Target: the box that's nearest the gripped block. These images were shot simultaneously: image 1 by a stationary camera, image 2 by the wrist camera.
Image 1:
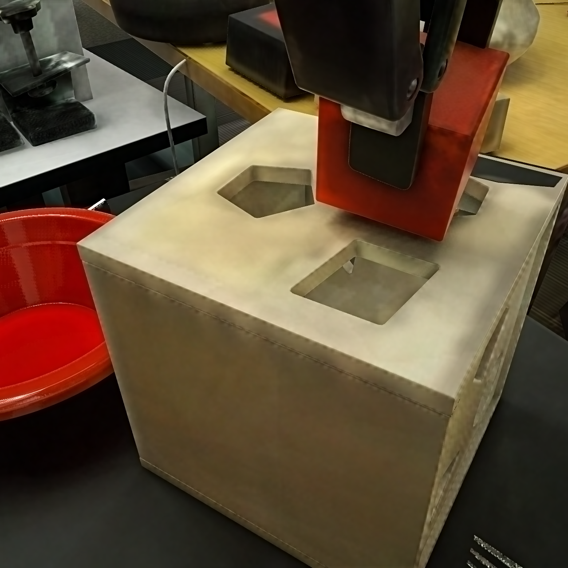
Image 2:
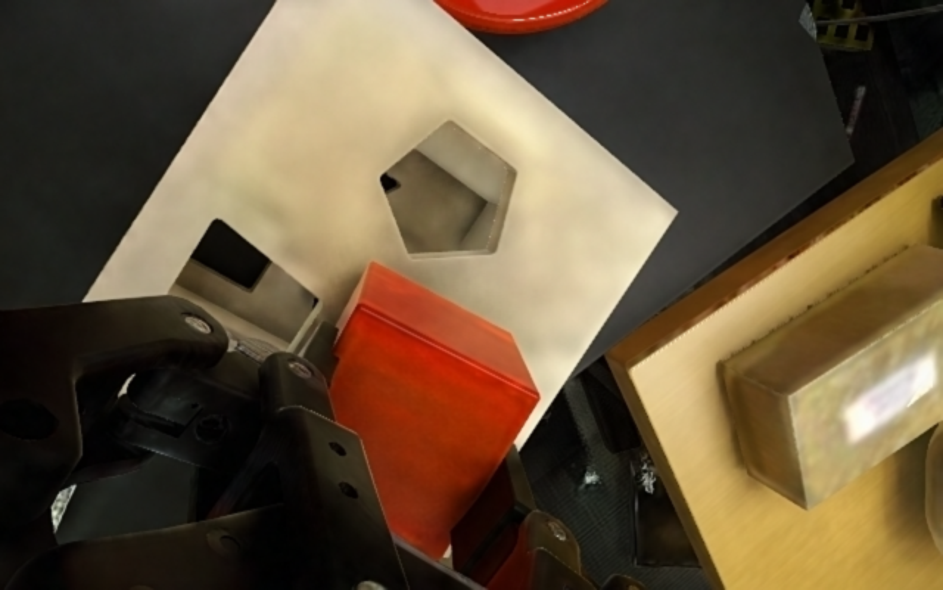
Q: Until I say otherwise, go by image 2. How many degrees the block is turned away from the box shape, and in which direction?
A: 6° counterclockwise
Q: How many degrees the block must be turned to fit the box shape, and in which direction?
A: 6° clockwise
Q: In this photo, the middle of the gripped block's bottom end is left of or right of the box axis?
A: left
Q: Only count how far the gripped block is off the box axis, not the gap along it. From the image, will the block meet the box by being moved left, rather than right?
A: No
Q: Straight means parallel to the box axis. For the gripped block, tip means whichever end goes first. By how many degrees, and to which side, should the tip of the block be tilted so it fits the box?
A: 15° to the left
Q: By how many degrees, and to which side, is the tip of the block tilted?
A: 15° to the right
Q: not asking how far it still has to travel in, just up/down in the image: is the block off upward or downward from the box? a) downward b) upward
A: a
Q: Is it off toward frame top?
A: No
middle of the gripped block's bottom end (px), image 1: [397, 180]
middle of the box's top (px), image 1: [339, 206]
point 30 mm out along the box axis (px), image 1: [342, 133]
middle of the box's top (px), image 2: [399, 286]
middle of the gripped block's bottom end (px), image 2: [404, 367]
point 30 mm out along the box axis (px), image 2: [428, 314]
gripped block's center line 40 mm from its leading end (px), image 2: [401, 429]
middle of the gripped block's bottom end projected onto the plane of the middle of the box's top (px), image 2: [394, 354]
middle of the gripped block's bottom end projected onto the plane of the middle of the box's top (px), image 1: [394, 205]
